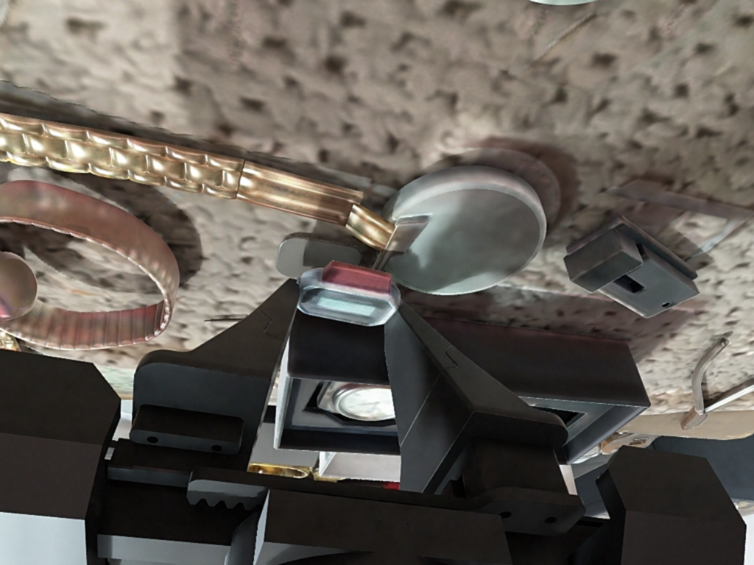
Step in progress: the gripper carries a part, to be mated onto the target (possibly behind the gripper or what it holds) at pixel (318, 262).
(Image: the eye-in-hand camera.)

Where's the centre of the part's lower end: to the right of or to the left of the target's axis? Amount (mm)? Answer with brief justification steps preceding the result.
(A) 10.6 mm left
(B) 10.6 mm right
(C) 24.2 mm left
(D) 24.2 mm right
Leading end at (348, 288), target at (318, 262)
Gap along the axis ≈ 10.2 mm
Pushed straight on, it lands at (347, 266)
Its miss has a component of 29.2 px right
Scale that way ≈ 2.75 px/mm
Offset = 29.2 / 2.75 = 10.6 mm
So: B
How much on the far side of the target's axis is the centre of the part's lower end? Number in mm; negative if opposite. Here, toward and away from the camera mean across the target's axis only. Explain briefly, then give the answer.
Leading end at (348, 288), target at (318, 262)
Gap along the axis ≈ 10.2 mm
Pushed straight on, it lands at (347, 266)
Its miss has a component of 4.2 px to the far side
Scale that way ≈ 1.75 px/mm
Offset = 4.2 / 1.75 = 2.4 mm
So: +2.4
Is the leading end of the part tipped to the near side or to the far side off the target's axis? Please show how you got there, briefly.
Leading end at (348, 288)
10 mm back along its center line: (344, 314)
If it were straight, that would be at (348, 311)
The difference has a component of 3.4 px to the far side
At about 1.64 px/mm, that's 3.4 / 1.64 = 2.1 mm
Its back end leans asin(2.1 / 10) = 12° that way, so its leading end points to the near side
So: Near side
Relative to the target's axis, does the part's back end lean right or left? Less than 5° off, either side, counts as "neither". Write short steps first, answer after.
Leading end at (348, 288)
10 mm back along its center line: (344, 314)
If it were straight, that would be at (348, 311)
The difference has a component of 3.6 px left
At about 2.89 px/mm, that's 3.6 / 2.89 = 1.2 mm
Its back end leans asin(1.2 / 10) = 7° that way, so its leading end points right
So: Left
